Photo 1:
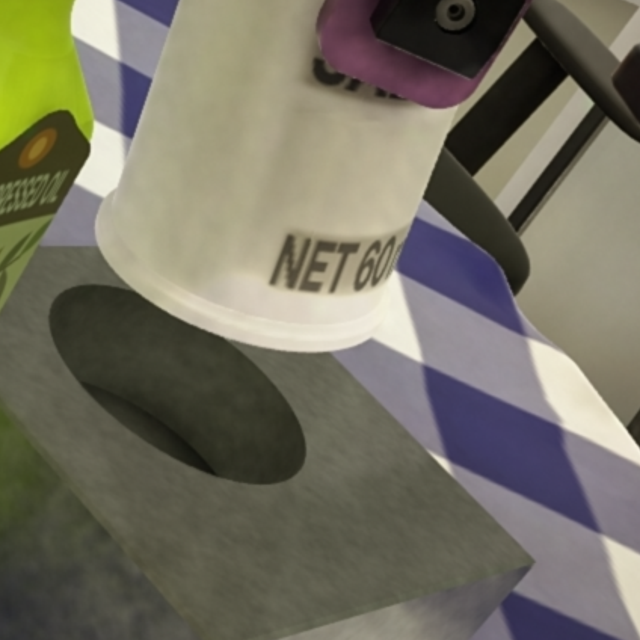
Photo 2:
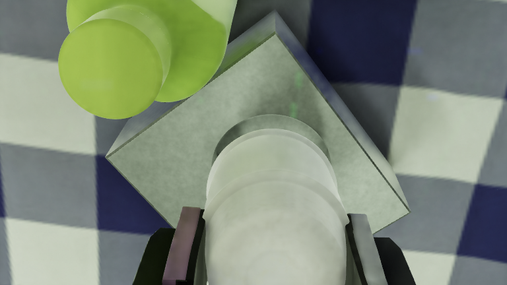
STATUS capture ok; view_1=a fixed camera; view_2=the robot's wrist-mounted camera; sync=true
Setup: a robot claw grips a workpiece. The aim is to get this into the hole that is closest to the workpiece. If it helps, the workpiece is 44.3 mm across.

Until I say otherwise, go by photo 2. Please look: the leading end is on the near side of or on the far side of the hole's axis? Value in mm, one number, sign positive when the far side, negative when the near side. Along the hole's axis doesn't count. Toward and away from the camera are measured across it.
-2.2
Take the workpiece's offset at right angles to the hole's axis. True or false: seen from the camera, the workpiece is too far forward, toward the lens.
True
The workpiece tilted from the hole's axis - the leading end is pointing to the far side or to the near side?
Far side
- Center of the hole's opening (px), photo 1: (180, 381)
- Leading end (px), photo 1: (240, 267)
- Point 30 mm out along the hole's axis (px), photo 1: (287, 224)
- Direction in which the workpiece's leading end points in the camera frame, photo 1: [-0.27, 0.77, 0.57]
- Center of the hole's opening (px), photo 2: (271, 169)
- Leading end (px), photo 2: (271, 192)
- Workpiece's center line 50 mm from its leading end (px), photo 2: (274, 246)
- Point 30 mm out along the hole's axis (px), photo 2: (271, 212)
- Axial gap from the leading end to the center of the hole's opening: 20.9 mm
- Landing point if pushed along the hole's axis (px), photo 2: (271, 164)
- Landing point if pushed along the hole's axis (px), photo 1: (167, 375)
